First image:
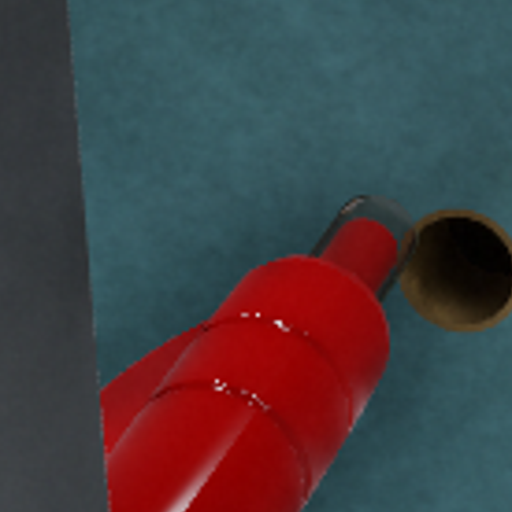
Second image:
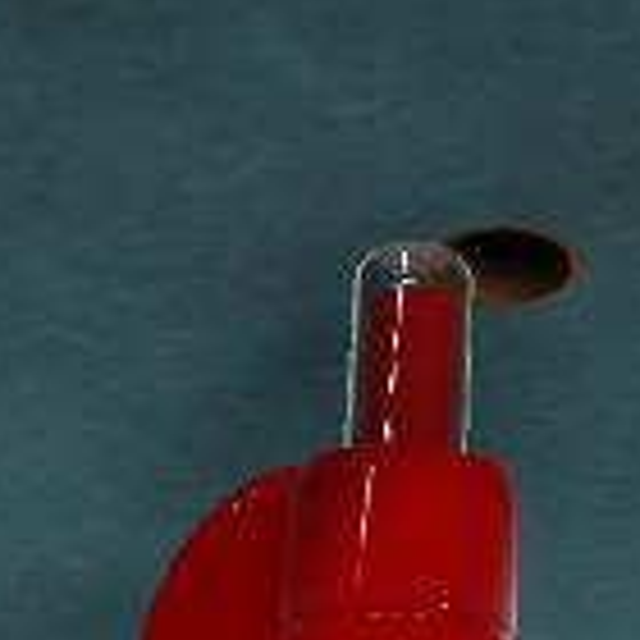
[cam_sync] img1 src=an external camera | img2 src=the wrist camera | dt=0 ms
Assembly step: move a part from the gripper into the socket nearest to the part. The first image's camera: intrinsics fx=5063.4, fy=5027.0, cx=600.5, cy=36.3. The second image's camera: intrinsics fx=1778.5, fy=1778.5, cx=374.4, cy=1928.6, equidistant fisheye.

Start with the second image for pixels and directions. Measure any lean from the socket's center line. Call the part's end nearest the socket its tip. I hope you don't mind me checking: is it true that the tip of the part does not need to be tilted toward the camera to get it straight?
Yes
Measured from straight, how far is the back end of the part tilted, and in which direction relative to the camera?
12°, away from the camera
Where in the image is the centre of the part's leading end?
[415, 252]
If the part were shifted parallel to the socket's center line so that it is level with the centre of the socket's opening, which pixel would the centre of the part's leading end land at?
[413, 229]
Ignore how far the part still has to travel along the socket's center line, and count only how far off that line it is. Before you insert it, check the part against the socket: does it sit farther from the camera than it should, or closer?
Closer
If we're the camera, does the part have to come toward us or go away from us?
away from us
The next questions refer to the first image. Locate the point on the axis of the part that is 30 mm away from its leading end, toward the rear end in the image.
[204, 486]
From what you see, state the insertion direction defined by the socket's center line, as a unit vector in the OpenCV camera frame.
[0.24, -0.26, 0.93]
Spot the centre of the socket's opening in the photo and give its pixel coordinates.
[460, 270]
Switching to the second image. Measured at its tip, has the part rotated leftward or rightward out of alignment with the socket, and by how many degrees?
Rightward, 6°
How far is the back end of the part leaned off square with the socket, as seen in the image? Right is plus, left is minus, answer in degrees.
-6°
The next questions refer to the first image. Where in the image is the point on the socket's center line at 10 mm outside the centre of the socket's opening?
[415, 322]
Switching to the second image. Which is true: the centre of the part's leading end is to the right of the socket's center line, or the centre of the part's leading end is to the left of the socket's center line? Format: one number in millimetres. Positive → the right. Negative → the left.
-3.7
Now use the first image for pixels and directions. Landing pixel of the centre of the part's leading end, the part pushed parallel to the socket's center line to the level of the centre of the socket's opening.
[391, 214]
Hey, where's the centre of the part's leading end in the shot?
[384, 222]
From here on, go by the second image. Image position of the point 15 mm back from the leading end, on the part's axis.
[402, 530]
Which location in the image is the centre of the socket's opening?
[498, 268]
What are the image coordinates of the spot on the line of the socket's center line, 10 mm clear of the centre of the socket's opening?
[513, 425]
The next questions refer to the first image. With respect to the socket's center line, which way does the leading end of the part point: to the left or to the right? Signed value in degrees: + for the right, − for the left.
4
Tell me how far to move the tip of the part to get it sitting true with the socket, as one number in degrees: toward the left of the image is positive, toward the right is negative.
4°
